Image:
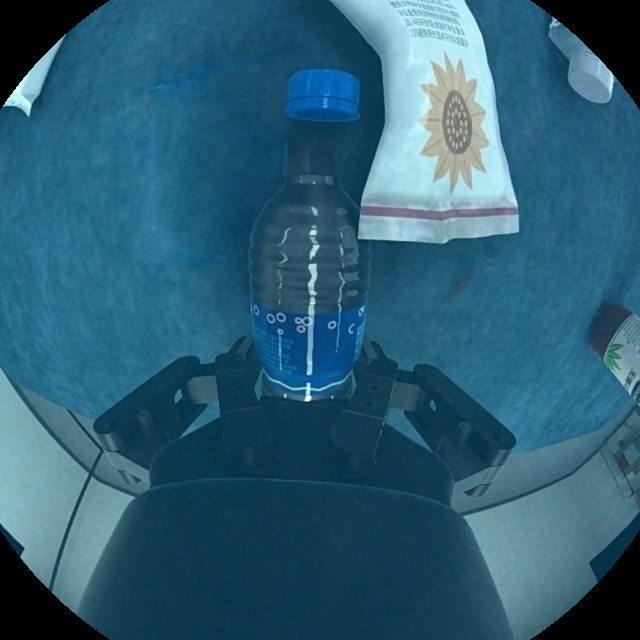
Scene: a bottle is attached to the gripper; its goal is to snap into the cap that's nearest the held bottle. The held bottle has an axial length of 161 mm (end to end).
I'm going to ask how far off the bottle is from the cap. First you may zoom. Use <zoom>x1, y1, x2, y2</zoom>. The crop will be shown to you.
<zoom>200, 80, 480, 360</zoom>
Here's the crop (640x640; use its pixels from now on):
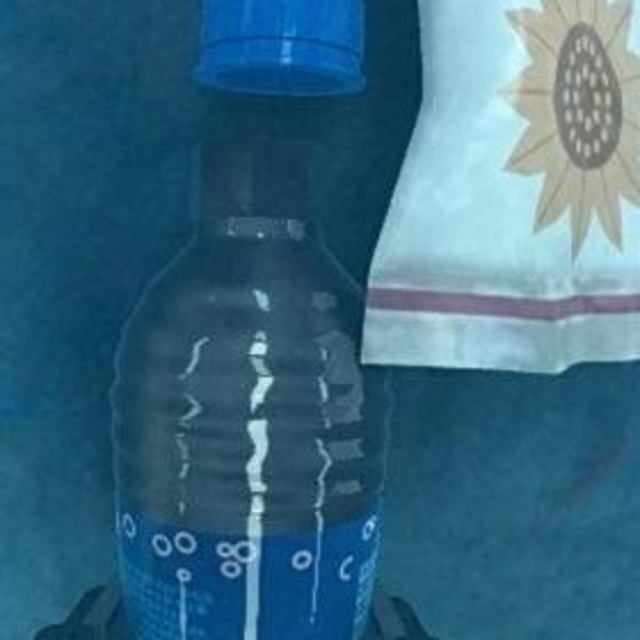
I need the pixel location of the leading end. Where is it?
x=261, y=149
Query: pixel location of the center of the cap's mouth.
x=279, y=80
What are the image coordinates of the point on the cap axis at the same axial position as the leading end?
x=275, y=151
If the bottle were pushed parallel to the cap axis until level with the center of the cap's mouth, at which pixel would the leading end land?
x=265, y=75
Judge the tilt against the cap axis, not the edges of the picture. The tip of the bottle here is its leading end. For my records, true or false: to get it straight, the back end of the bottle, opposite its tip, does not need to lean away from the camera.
False
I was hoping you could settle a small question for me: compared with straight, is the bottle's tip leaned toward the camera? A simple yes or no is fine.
No
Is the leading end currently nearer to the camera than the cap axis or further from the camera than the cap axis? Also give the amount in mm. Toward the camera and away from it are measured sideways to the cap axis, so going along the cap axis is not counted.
Unclear from this view: probably between 12.0 mm nearer and 1.0 mm nearer. I'd look again from closer, or from another side.
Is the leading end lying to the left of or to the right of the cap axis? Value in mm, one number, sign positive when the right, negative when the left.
-2.7
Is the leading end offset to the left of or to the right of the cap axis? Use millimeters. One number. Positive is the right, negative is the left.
-2.7
